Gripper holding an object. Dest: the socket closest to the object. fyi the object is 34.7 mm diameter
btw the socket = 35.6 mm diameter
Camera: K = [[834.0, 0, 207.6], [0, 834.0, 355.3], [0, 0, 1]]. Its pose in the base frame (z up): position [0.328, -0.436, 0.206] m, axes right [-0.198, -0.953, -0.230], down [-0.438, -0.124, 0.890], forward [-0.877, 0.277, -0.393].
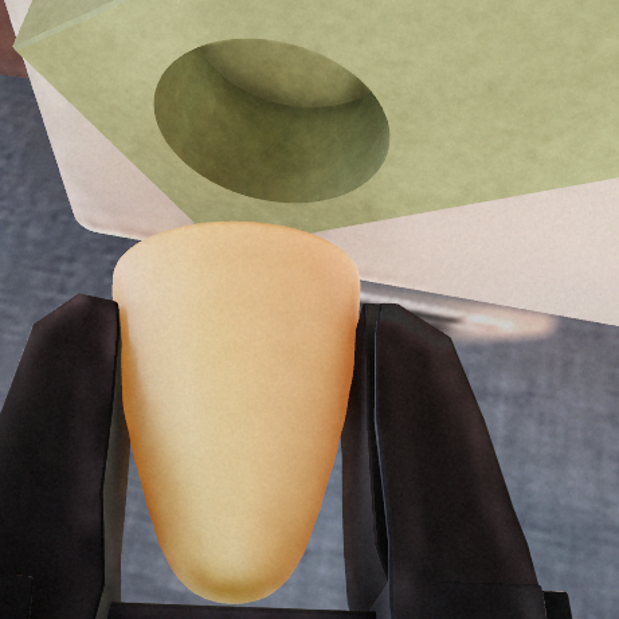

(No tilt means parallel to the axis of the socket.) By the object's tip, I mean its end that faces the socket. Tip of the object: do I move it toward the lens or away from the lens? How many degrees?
Away from the lens, 2°
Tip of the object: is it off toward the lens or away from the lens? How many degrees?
Toward the lens, 2°
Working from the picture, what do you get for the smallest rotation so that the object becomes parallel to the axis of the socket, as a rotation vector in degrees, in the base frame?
[-11, 5, 0]
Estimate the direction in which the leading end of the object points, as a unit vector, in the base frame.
[0.09, 0.19, -0.98]
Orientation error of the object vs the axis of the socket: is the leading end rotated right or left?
left
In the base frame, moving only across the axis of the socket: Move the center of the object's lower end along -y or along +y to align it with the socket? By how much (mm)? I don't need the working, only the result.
0.6 mm -y
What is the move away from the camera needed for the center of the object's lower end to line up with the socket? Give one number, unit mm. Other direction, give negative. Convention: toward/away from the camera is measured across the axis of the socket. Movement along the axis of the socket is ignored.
-4.1
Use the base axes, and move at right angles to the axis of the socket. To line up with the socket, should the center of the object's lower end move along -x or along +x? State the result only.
+x
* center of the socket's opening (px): (268, 130)
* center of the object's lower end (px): (235, 279)
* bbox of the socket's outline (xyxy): [154, 38, 389, 203]
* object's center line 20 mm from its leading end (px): (233, 414)
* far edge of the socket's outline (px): (252, 197)
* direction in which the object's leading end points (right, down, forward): [0.02, -0.93, 0.36]
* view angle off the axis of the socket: 51°
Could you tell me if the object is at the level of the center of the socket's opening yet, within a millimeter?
no
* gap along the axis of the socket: 23.5 mm
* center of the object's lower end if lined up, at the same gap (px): (234, 264)
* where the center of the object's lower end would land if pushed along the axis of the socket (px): (268, 148)
